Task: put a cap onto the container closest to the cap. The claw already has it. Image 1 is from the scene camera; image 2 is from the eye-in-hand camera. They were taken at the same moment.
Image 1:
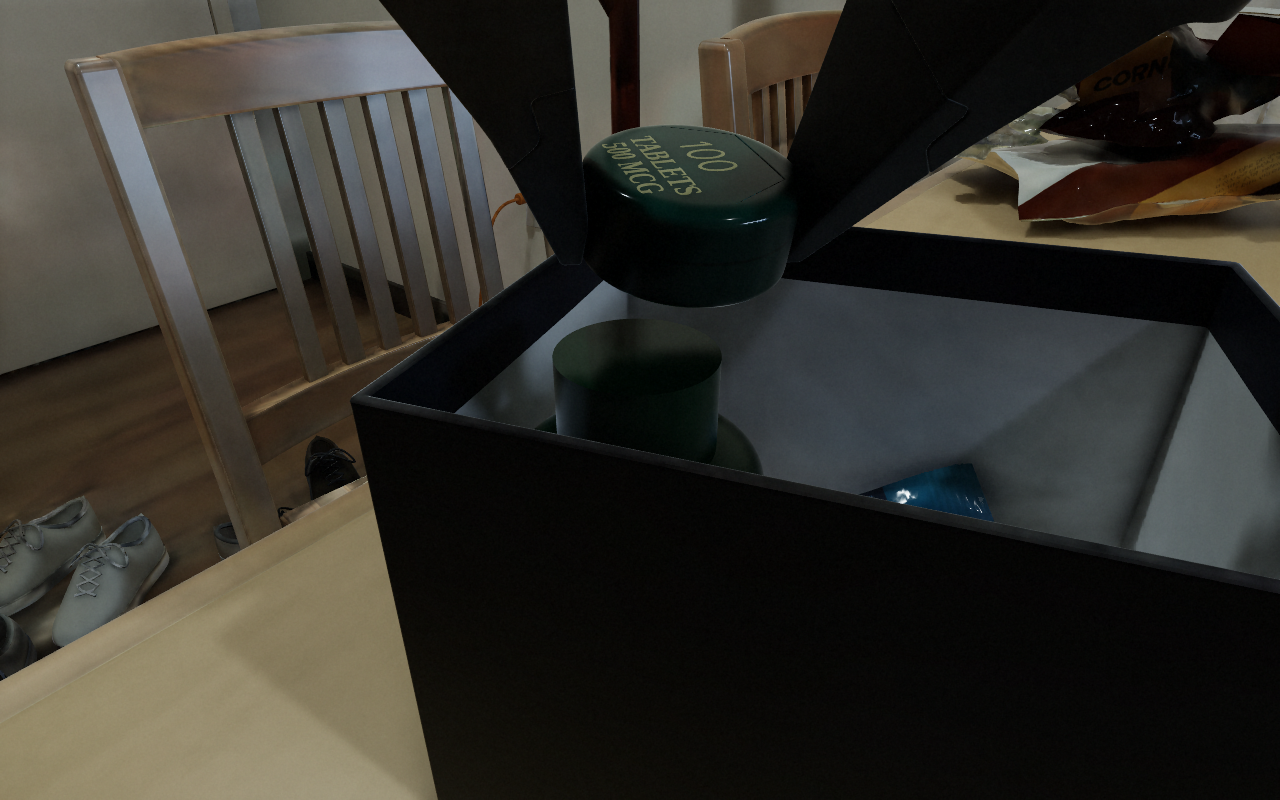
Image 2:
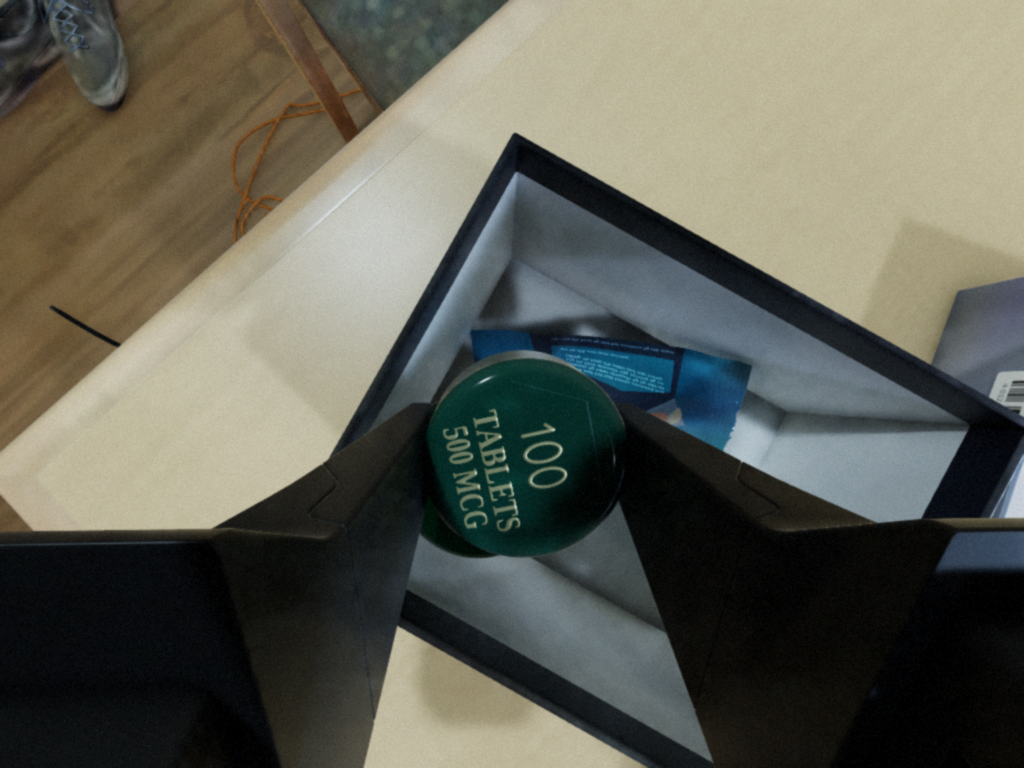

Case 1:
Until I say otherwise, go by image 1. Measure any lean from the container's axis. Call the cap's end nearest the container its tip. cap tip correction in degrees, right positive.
4

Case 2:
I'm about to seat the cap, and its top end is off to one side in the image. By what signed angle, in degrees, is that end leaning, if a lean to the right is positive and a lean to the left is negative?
4°

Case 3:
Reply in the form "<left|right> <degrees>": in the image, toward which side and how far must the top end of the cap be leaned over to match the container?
left 4

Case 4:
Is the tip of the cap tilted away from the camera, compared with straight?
Yes

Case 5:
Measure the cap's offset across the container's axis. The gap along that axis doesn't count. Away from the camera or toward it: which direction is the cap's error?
Away from the camera.

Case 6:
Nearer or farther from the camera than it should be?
farther

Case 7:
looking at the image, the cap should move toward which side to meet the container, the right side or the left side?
the left side

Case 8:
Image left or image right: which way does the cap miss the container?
Image right

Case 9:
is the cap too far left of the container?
no
